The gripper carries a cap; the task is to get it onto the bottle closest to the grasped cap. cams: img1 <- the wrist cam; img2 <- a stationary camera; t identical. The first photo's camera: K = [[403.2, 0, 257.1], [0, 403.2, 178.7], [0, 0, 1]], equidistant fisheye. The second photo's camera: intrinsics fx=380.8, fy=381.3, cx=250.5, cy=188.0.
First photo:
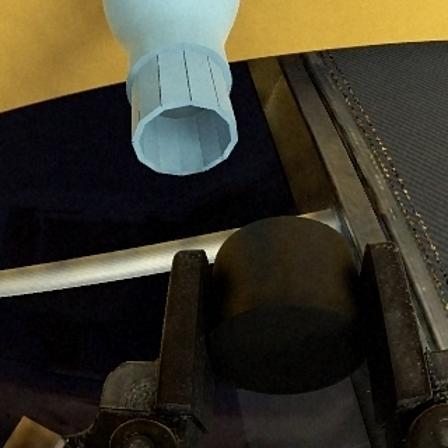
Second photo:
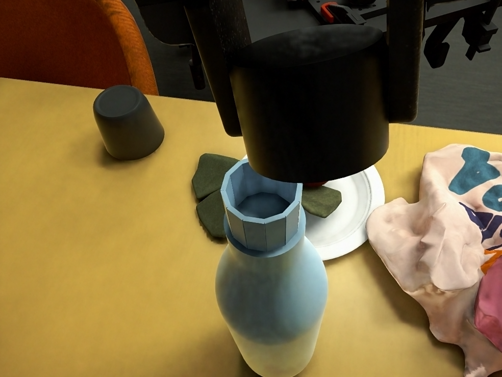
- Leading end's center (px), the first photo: x=284, y=272
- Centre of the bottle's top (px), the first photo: x=185, y=141
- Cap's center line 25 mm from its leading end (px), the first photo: x=288, y=350
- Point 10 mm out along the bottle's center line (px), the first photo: x=189, y=166
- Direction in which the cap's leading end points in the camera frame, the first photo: [0.02, -0.51, 0.86]
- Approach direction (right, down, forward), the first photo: [-0.22, -0.77, 0.60]
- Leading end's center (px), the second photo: x=315, y=146
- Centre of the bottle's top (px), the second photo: x=261, y=187
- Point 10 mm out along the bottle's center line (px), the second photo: x=260, y=172
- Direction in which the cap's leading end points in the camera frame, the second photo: [0.18, 0.83, 0.53]
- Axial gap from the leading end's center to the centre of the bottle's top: 42.2 mm
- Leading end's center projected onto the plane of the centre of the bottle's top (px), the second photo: x=307, y=220
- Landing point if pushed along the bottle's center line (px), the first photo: x=251, y=154
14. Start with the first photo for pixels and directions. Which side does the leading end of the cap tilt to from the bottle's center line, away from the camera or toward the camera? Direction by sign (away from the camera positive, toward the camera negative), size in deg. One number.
23
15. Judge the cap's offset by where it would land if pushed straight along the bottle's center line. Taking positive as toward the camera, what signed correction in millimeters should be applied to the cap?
+12.2 mm
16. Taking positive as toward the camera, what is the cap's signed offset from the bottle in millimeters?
-12.2 mm
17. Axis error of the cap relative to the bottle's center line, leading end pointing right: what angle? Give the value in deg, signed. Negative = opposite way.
11
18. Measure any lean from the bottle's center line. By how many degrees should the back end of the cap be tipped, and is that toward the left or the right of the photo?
11°, toward the right.
